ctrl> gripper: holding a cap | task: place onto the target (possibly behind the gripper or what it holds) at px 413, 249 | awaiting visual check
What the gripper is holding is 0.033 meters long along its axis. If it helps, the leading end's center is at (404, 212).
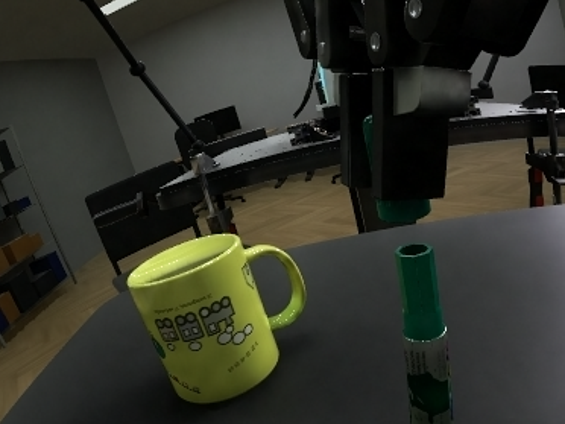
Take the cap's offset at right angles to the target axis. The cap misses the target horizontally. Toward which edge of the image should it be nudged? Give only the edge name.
right
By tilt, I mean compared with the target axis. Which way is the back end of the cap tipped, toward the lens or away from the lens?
Toward the lens
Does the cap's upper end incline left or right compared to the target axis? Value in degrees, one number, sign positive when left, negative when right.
0
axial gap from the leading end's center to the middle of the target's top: 12.7 mm
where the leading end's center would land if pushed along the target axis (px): (410, 248)
